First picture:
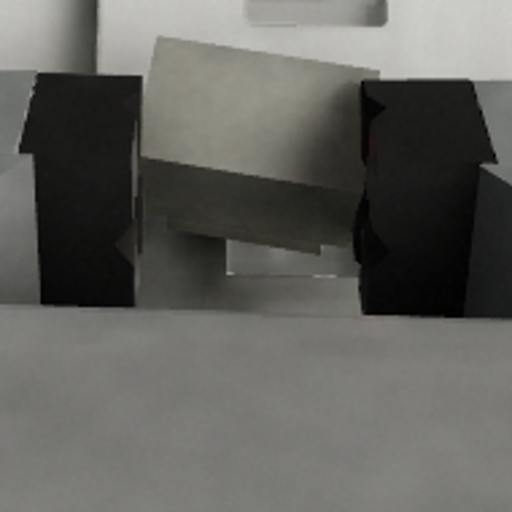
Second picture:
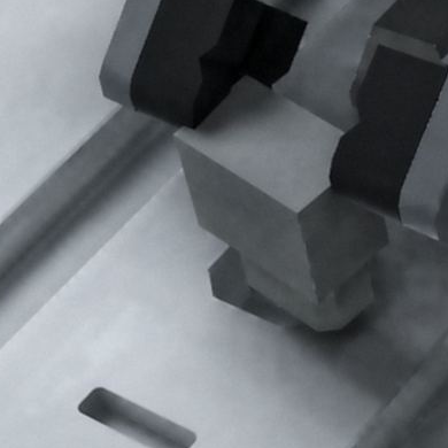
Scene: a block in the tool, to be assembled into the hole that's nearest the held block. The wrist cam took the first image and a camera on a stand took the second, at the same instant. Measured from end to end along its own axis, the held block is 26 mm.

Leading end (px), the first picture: [248, 206]
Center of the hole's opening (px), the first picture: [311, 230]
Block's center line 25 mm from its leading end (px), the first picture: [256, 117]
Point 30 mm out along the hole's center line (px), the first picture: [341, 144]
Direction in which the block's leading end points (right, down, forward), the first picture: [0.06, 0.42, 0.90]
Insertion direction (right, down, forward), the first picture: [0.04, 0.37, 0.93]
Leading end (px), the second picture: [305, 288]
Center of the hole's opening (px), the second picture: [271, 286]
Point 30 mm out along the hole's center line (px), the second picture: [234, 111]
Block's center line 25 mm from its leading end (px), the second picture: [272, 149]
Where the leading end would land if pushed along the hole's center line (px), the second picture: [309, 311]
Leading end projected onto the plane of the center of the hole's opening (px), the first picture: [246, 217]
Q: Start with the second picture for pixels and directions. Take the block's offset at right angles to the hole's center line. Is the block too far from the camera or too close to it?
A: Too close to the camera, by 5.9 mm.
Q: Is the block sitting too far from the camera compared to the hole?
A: No
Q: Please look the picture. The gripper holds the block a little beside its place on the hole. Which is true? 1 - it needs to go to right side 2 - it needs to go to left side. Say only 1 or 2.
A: 2
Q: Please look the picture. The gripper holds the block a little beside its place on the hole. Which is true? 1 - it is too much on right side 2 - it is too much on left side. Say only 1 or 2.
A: 1
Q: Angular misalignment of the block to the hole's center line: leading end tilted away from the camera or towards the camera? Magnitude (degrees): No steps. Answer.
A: Away, 3.1 degrees
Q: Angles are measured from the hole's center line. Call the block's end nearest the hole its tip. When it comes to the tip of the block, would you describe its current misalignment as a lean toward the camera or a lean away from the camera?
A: Away
